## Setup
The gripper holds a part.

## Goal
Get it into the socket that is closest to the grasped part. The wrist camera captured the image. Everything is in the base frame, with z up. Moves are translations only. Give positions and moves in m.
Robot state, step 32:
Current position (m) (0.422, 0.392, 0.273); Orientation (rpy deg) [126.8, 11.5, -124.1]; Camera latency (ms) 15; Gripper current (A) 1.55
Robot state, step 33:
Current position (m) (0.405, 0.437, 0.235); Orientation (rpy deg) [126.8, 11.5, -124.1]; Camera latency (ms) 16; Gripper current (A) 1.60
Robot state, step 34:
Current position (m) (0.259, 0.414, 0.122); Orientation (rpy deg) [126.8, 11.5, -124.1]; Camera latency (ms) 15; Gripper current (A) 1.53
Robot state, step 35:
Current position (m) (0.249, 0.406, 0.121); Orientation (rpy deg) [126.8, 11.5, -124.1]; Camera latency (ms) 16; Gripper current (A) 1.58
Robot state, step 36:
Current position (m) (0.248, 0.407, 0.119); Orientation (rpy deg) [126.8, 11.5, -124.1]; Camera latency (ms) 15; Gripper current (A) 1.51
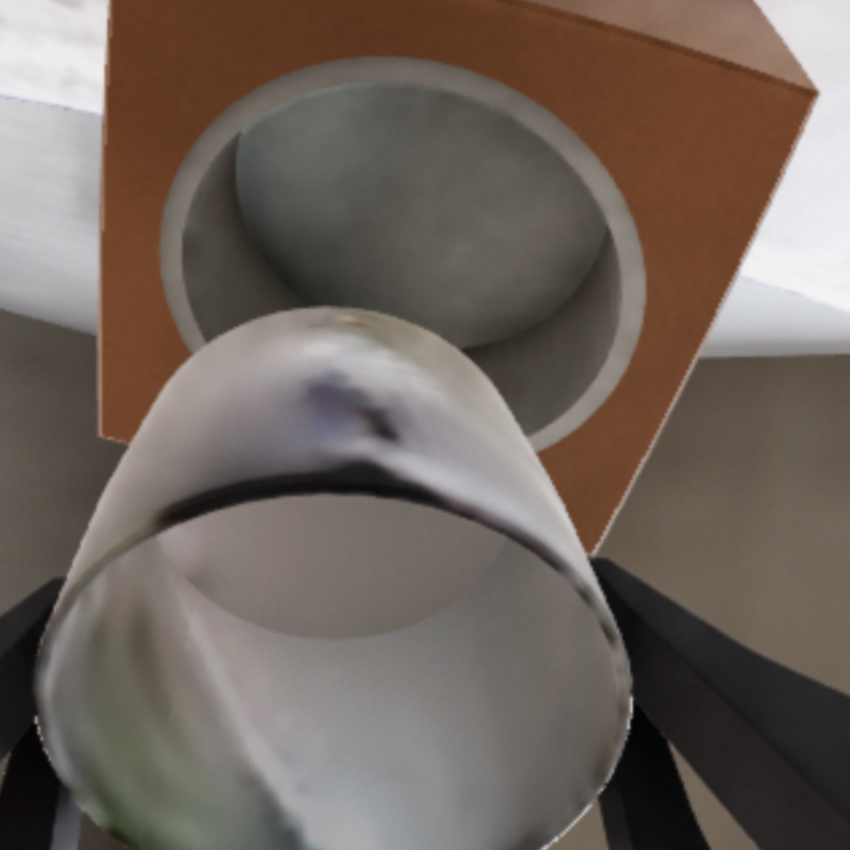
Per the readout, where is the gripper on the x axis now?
0.248 m
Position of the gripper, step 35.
(0.249, 0.406, 0.121)
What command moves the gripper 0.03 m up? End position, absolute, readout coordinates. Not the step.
(0.248, 0.407, 0.149)
